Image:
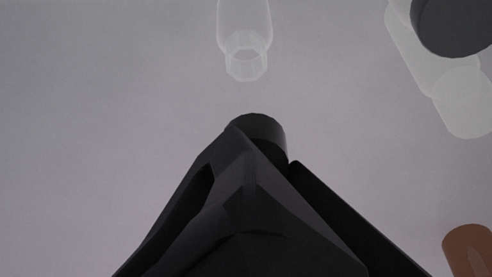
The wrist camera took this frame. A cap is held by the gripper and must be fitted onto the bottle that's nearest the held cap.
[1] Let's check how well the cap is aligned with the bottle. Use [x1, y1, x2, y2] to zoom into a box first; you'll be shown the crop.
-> [170, 0, 370, 200]
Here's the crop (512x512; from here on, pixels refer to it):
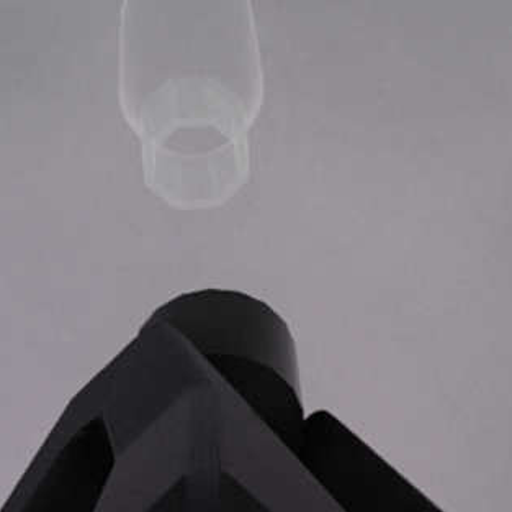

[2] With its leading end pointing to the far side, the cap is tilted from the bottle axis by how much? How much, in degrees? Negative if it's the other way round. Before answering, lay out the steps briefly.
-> Leading end at (214, 359)
10 mm back along its center line: (216, 411)
If it were straight, that would be at (218, 419)
The difference has a component of 7.0 px to the near side
At about 7.16 px/mm, that's 7.0 / 7.16 = 1.0 mm
Its tail end leans asin(1.0 / 10) = 6° that way, so its leading end points to the far side
=> +6

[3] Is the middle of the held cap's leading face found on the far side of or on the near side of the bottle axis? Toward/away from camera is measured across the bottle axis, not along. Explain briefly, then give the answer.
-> Leading end at (214, 359), bottle at (196, 164)
Gap along the axis ≈ 29.0 mm
Pushed straight on, it lands at (204, 219)
Its miss has a component of 55.0 px to the far side
Scale that way ≈ 6.78 px/mm
Offset = 55.0 / 6.78 = 8.1 mm
=> far side
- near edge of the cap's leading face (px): (209, 288)
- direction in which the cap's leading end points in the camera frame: [-0.01, -0.54, 0.84]
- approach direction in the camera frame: [-0.03, -0.62, 0.78]
